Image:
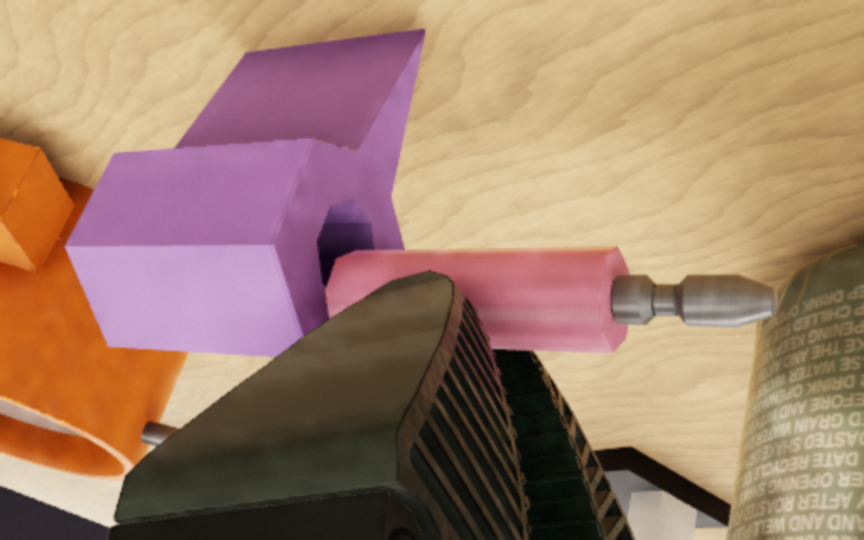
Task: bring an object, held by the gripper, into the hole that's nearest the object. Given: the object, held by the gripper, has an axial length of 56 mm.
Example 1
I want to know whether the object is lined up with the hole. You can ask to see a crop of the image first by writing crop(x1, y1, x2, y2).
crop(290, 120, 710, 540)
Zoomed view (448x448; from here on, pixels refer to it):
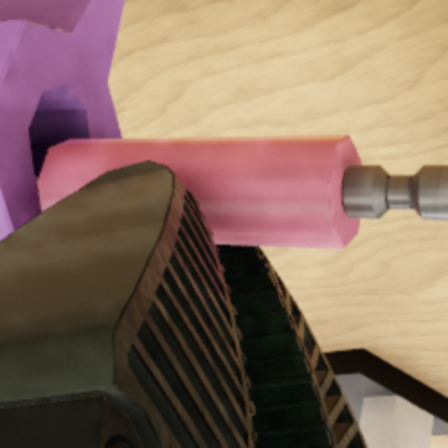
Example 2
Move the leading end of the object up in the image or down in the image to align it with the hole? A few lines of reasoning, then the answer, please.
Leading end at [64, 188], hole at [61, 140]
Gap along the axis ≈ 1.7 mm
Pushed straight in, it lands at [53, 188]
Its miss has a component of 47.8 px down in the image
Scale that way ≈ 7.58 px/mm
Offset = 47.8 / 7.58 = 6.3 mm
Answer: up
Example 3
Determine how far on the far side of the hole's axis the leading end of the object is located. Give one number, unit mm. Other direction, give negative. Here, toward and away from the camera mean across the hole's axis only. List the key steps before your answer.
Leading end at [64, 188], hole at [61, 140]
Gap along the axis ≈ 1.7 mm
Pushed straight in, it lands at [53, 188]
Its miss has a component of 7.7 px toward the camera
Scale that way ≈ 4.24 px/mm
Offset = 7.7 / 4.24 = 1.8 mm
Answer: -1.8
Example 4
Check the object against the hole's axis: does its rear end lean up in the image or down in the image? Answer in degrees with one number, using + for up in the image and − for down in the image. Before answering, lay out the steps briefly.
Leading end at [64, 188]
30 mm back along its center line: [281, 190]
If it were straight, that would be at [281, 193]
The difference has a component of 2.8 px up in the image
At about 8.63 px/mm, that's 2.8 / 8.63 = 0.3 mm
Its rear end leans asin(0.3 / 30) = 1° that way, so its leading end points down in the image
Answer: 1
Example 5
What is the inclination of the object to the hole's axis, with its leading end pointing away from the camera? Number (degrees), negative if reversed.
0
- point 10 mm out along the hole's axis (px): [126, 140]
